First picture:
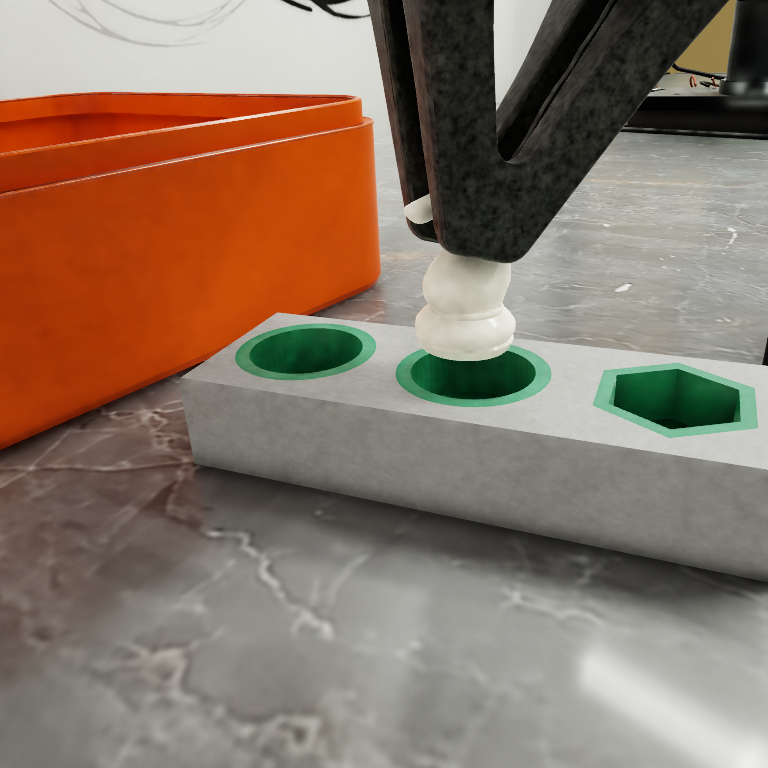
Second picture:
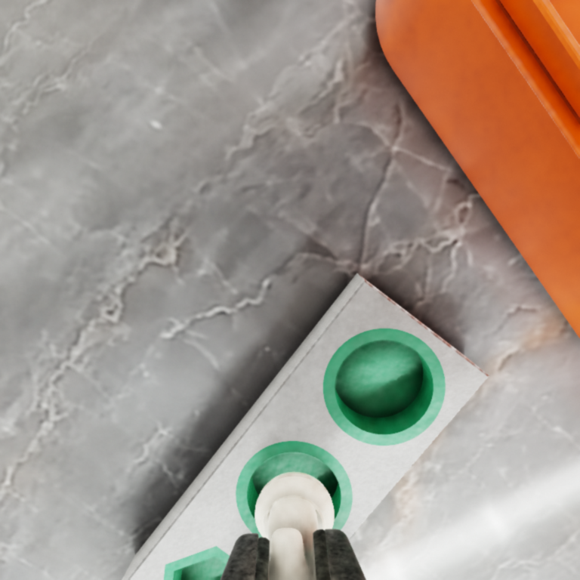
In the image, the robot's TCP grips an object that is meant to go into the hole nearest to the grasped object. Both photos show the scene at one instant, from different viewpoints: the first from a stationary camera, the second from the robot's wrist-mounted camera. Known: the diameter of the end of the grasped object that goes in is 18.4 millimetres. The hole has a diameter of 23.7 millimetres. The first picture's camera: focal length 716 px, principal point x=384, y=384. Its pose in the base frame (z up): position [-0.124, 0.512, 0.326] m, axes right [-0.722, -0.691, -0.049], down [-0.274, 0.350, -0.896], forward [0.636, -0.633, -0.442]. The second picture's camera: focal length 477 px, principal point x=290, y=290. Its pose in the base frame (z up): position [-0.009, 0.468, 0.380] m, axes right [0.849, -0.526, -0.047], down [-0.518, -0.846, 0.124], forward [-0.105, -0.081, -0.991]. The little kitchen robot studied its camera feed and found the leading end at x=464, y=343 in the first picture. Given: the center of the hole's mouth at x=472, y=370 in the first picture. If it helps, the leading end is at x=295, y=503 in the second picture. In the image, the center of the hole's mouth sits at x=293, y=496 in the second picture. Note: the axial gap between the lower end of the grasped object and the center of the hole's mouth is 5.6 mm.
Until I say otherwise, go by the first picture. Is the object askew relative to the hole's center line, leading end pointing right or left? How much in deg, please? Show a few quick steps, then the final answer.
Leading end at x=464, y=343
10 mm back along its center line: x=466, y=292
If it were straight, that would be at x=464, y=292
The difference has a component of 2.1 px right
At about 5.55 px/mm, that's 2.1 / 5.55 = 0.4 mm
Its tail end leans asin(0.4 / 10) = 2° that way, so its leading end points left
Final answer: left, 2°

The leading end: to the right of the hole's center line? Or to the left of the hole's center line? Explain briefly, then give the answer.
Leading end at x=464, y=343, hole at x=472, y=370
Gap along the axis ≈ 5.6 mm
Pushed straight in, it lands at x=464, y=370
Its miss has a component of 8.3 px left
Scale that way ≈ 5.27 px/mm
Offset = 8.3 / 5.27 = 1.6 mm
Final answer: left
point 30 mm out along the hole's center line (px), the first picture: x=473, y=213
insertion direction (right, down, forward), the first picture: [0.05, 0.90, 0.44]
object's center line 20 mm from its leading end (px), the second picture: x=291, y=564
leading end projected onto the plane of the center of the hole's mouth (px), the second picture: x=295, y=491
